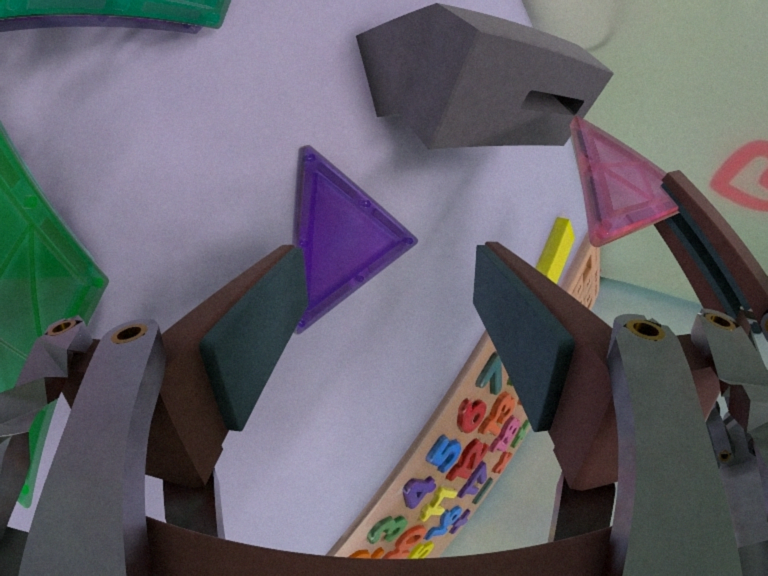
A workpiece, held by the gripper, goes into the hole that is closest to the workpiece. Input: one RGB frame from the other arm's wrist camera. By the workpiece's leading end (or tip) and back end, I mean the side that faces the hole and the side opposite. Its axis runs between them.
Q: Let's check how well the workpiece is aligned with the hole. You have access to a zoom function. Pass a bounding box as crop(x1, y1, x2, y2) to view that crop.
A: crop(480, 70, 680, 270)
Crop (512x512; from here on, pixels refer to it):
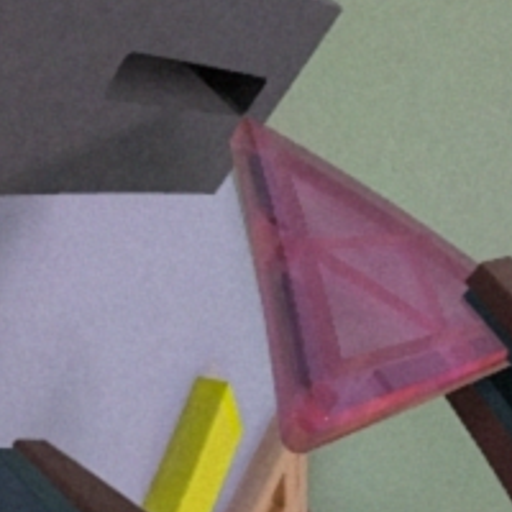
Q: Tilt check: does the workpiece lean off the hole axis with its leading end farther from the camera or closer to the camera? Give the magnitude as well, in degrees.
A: farther, 1.2°
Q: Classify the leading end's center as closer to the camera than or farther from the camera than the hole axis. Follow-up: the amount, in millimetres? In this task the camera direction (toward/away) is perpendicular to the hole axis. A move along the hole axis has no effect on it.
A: farther, 2 mm
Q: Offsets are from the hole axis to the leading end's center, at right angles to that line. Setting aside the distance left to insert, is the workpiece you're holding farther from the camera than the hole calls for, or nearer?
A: Farther
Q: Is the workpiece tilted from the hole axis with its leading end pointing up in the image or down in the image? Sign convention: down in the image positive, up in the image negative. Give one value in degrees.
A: +3.3
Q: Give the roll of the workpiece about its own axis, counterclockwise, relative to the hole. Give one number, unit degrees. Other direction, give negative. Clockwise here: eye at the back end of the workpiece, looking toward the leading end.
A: +1.2
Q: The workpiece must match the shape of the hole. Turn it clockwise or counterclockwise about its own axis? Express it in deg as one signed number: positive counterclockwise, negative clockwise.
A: -1.2
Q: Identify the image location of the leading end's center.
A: (238, 129)
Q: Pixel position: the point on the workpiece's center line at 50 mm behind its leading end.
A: (460, 361)
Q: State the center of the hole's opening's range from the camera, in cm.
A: 15.5 cm
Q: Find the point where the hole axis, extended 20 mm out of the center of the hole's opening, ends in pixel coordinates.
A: (274, 168)
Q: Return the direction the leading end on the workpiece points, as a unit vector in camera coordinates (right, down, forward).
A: [-0.42, -0.81, 0.42]
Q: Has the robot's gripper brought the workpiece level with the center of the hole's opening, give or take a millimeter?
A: no
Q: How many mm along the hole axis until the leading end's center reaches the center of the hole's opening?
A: 10 mm
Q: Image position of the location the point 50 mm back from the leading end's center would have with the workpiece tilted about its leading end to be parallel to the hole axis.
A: (446, 374)
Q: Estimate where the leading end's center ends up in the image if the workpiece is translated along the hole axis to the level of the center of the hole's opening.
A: (198, 90)
